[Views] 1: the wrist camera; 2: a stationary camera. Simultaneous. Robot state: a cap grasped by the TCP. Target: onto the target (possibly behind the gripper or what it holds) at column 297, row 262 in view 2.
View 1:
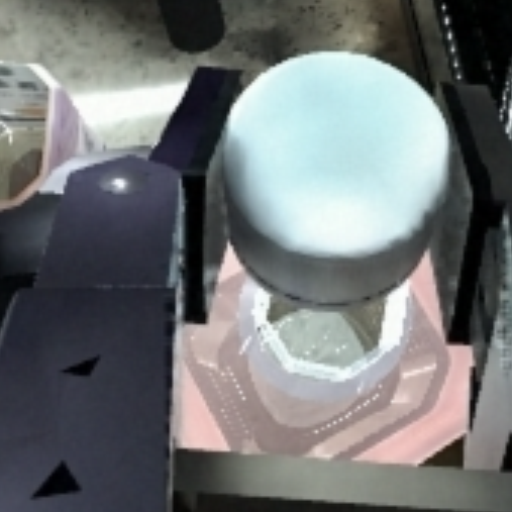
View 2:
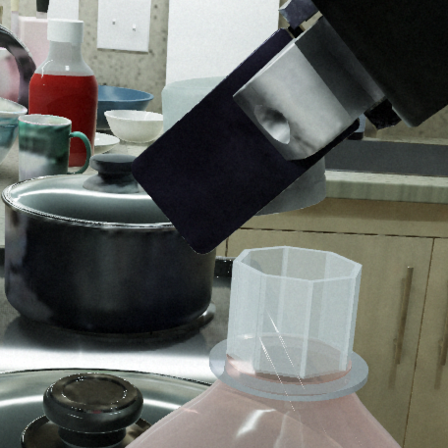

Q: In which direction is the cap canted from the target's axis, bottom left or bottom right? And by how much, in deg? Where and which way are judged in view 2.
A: right, 7 deg

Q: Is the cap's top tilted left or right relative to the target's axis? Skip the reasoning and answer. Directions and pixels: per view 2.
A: left

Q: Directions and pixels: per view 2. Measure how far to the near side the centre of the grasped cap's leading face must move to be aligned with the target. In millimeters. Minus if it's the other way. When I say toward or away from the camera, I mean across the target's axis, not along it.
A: -1.1
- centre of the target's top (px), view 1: [332, 295]
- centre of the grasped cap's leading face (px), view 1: [329, 212]
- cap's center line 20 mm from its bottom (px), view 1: [337, 159]
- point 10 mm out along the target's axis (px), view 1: [335, 287]
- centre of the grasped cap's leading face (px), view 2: [246, 200]
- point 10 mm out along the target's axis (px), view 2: [302, 214]
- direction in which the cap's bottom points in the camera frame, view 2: [0.04, 0.95, 0.31]
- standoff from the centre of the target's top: 11.9 mm
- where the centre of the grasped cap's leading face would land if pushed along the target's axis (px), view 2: [241, 258]
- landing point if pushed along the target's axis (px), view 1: [326, 228]

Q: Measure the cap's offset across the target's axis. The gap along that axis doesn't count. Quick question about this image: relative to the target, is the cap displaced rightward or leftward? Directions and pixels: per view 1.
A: It's displaced leftward.

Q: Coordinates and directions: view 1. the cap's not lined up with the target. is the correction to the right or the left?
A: to the right
